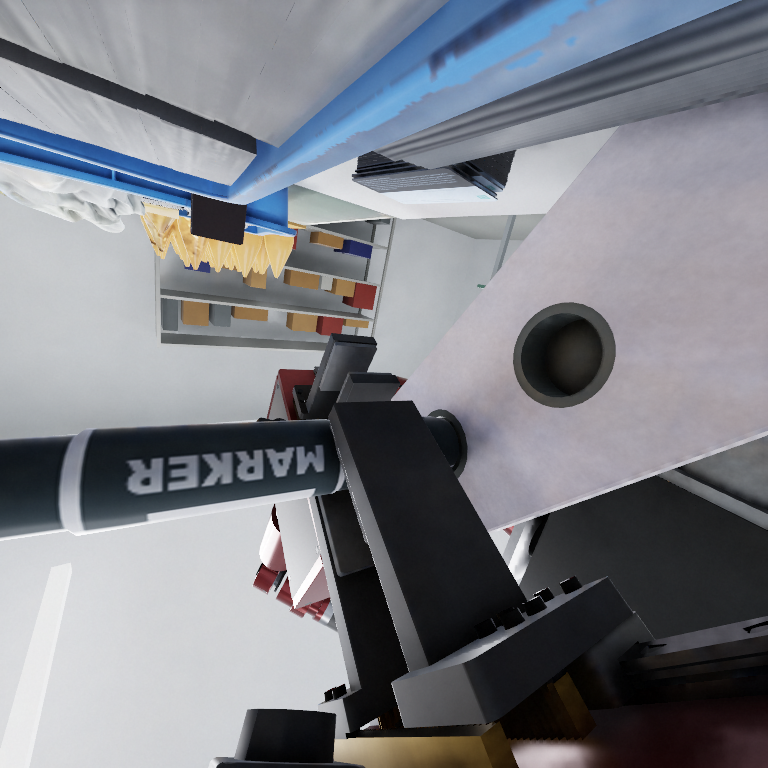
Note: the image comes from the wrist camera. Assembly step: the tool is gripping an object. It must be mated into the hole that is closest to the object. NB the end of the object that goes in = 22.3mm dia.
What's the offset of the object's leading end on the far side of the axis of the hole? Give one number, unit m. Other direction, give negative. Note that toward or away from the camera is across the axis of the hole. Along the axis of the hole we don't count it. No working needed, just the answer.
-0.0020
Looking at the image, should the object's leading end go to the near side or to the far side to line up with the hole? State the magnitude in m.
far side, 0.0020 m
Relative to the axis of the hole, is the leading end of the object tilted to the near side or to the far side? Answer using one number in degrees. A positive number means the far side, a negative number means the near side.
1
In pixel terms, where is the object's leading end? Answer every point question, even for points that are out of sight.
[440, 444]
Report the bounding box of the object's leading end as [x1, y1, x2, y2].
[423, 417, 459, 471]
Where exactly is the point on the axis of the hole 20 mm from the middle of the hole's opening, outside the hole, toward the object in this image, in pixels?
[400, 449]
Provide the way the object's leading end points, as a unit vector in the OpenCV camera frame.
[0.86, 0.02, 0.52]
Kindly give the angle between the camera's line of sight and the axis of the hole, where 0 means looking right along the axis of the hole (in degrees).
50°
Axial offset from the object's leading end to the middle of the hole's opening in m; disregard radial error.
0.0022 m
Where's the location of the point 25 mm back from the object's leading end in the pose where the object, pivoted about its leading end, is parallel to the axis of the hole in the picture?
[386, 449]
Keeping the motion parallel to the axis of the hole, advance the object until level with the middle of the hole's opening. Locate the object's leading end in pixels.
[444, 443]
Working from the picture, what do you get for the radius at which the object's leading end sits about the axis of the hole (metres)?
0.0020 m
